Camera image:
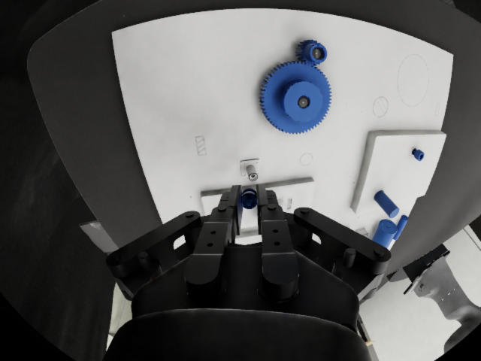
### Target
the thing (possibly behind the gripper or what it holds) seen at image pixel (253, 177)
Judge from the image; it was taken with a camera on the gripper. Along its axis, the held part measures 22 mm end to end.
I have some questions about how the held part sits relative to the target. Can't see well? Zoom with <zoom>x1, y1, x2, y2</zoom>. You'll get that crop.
<zoom>190, 140, 290, 240</zoom>
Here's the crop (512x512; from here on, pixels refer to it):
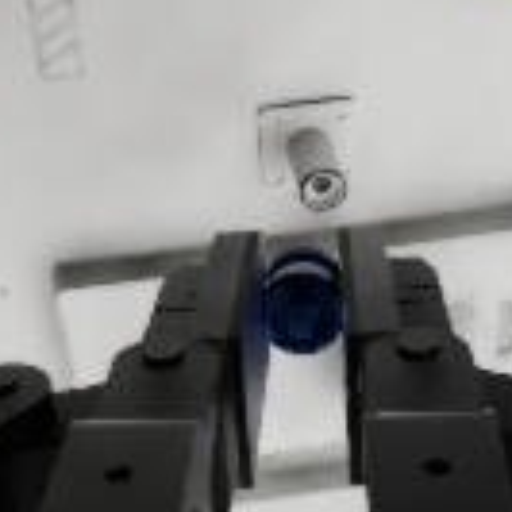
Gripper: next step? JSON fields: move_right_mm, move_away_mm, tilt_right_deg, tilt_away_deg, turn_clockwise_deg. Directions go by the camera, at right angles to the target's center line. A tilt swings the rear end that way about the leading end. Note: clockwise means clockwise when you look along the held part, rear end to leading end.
{"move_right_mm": 7.7, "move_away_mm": -2.3, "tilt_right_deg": 5, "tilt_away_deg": 25, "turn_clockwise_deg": 0}
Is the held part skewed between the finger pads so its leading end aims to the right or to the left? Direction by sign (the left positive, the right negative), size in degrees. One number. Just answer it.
0
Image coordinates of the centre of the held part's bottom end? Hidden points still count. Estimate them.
(304, 288)
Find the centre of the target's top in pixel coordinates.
(324, 191)
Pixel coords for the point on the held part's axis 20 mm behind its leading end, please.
(300, 325)
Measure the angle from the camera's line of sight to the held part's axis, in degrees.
15°
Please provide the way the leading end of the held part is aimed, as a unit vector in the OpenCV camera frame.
[0.07, -0.18, 0.98]
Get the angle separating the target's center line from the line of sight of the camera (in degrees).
34°
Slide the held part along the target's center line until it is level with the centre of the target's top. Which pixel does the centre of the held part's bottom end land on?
(284, 215)
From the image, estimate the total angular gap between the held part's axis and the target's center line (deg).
25°
